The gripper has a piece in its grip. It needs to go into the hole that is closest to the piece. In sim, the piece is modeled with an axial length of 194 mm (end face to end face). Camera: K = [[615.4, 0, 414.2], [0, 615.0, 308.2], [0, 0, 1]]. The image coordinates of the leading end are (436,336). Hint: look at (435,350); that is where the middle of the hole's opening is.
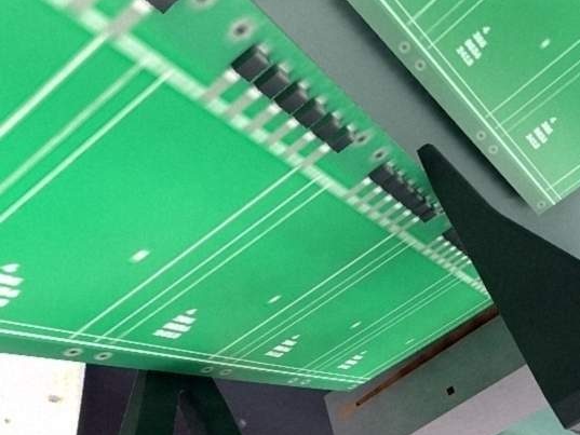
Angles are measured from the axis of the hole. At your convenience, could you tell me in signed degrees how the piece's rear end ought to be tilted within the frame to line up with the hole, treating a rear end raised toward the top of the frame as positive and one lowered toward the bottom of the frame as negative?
+2°
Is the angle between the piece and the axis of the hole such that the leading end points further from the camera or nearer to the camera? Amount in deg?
14° further
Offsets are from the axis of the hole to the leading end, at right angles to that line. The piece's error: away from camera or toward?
Toward the camera.
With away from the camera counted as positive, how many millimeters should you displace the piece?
2 mm
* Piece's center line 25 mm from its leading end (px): (408,326)
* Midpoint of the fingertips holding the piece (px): (292,256)
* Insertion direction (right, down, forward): [0.57, 0.29, 0.77]
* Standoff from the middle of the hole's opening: 6 mm
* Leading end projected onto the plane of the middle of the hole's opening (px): (444,340)
